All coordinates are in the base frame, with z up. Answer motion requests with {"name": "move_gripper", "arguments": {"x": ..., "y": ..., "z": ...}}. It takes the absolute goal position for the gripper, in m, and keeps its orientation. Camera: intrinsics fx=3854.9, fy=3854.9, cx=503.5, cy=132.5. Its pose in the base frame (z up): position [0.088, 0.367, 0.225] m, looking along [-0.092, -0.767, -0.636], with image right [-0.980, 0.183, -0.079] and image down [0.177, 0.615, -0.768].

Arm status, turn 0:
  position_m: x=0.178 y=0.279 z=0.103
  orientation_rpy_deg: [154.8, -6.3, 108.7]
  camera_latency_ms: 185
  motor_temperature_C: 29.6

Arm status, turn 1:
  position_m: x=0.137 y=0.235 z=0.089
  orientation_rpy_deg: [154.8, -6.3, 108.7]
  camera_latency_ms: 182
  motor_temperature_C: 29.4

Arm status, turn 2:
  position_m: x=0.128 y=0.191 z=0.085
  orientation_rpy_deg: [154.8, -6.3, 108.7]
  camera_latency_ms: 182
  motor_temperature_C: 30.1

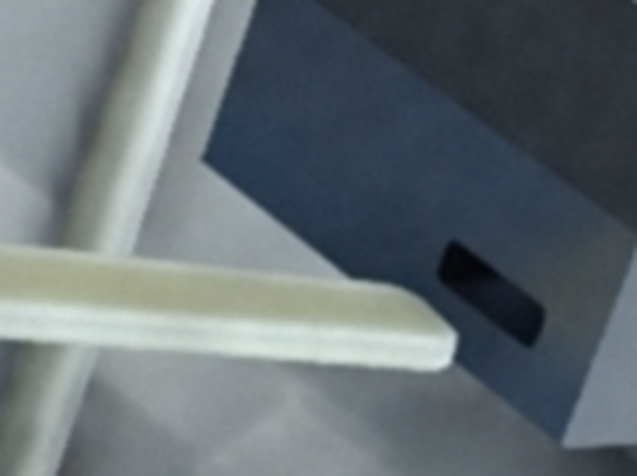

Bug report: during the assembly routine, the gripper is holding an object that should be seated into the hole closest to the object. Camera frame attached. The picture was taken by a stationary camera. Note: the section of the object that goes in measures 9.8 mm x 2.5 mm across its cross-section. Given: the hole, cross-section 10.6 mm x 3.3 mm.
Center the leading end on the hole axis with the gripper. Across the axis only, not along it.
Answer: {"name": "move_gripper", "arguments": {"x": 0.127, "y": 0.190, "z": 0.087}}
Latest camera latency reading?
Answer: 182 ms
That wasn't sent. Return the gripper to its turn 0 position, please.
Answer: {"name": "move_gripper", "arguments": {"x": 0.178, "y": 0.279, "z": 0.103}}
